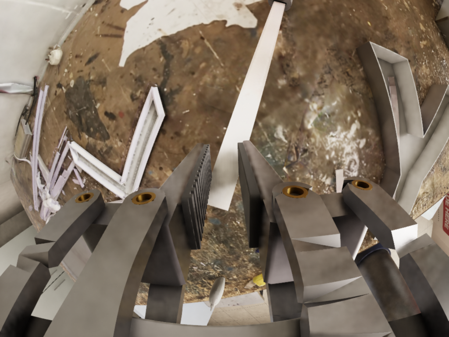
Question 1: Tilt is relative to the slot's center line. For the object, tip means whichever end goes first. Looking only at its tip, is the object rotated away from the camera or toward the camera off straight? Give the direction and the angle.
Away from the camera, 8.3°
